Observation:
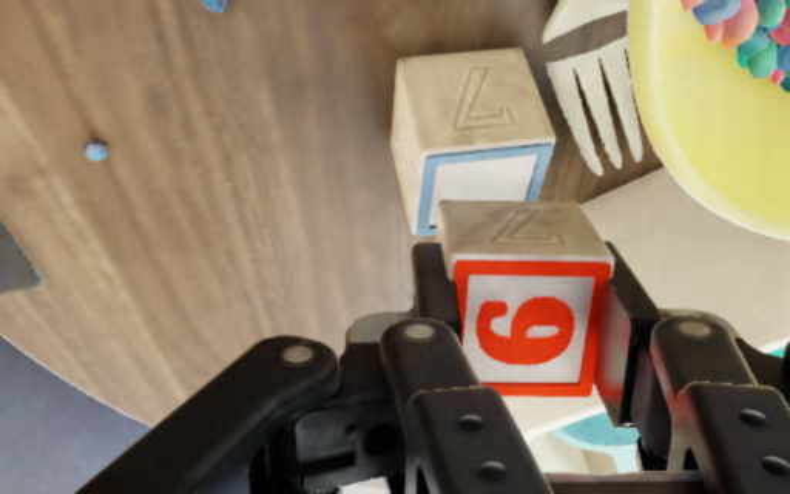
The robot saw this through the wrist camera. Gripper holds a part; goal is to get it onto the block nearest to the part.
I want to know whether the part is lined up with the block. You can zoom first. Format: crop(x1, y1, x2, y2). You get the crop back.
crop(300, 50, 680, 430)
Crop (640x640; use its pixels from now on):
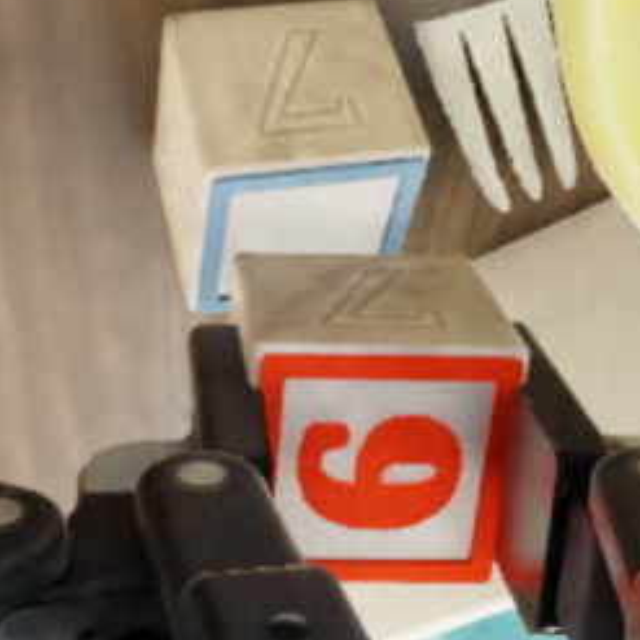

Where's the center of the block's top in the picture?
[306, 242]

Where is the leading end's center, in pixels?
[341, 360]

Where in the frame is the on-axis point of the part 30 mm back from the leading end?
[381, 473]

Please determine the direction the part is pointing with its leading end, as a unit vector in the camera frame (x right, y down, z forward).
[-0.03, -0.40, 0.92]

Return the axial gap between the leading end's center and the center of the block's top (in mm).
16.1 mm

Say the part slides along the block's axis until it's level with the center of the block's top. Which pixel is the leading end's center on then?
[310, 263]

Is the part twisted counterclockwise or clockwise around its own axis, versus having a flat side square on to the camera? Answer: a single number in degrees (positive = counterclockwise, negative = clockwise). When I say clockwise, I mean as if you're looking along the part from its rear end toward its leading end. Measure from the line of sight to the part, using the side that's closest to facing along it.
-22

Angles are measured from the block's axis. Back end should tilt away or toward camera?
away

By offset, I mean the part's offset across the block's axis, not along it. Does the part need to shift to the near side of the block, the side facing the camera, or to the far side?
near

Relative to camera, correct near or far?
Near

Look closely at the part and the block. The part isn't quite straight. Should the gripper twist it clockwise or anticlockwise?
anticlockwise

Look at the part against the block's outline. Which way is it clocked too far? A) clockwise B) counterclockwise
A
